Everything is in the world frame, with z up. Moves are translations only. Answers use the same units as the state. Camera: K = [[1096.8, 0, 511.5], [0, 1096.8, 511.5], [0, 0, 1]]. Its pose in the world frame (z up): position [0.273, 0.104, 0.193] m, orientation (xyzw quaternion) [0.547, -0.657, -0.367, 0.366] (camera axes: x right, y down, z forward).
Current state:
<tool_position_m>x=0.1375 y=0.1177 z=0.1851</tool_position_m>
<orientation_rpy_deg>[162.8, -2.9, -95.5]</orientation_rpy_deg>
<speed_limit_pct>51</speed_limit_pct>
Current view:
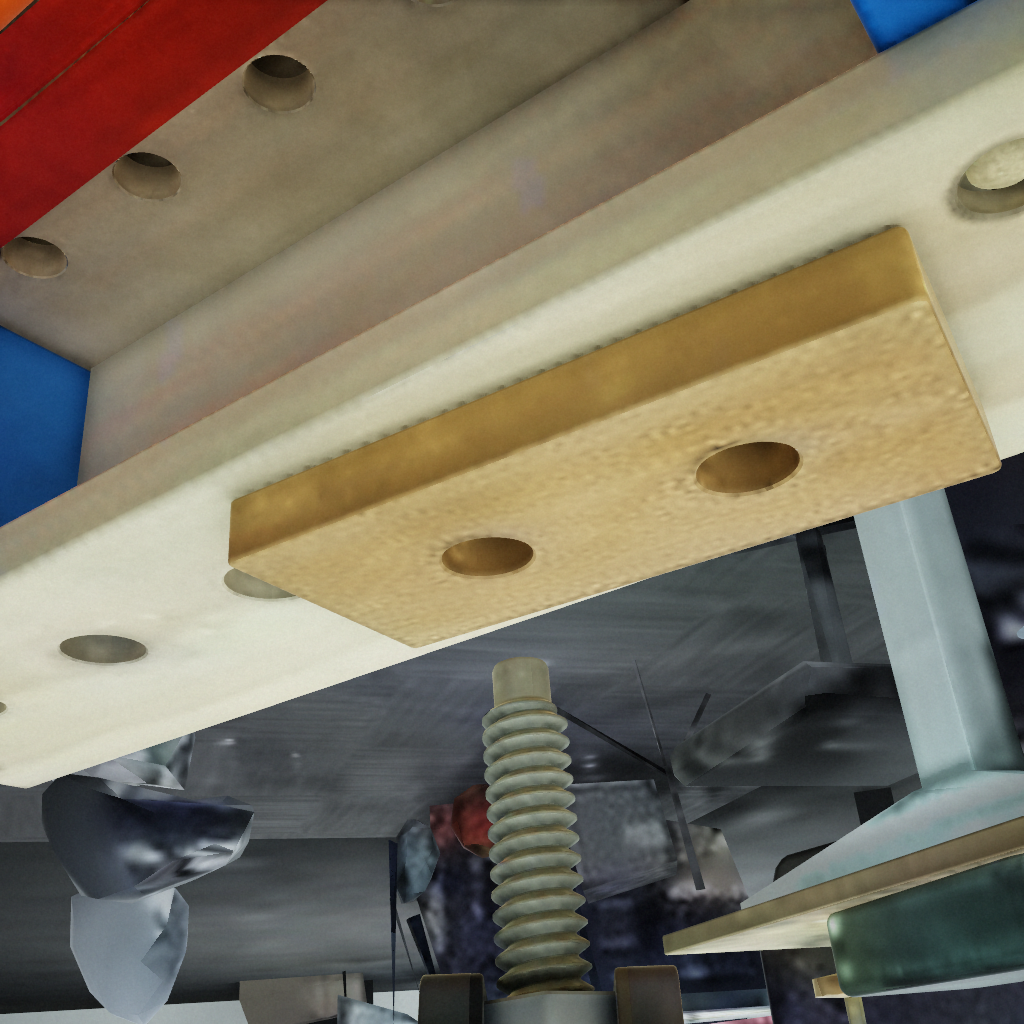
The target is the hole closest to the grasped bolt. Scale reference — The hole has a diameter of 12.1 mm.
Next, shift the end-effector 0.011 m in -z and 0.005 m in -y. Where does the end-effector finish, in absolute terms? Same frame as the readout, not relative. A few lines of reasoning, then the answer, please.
Now at x=0.1375 y=0.1177 z=0.1851
Move by x=0.0000 y=-0.0050 z=-0.0110
x: 0.1375 + 0.0000 = 0.1375
y: 0.1177 - 0.0050 = 0.1127
z: 0.1851 - 0.0110 = 0.1741
=> x=0.1375 y=0.1127 z=0.1741
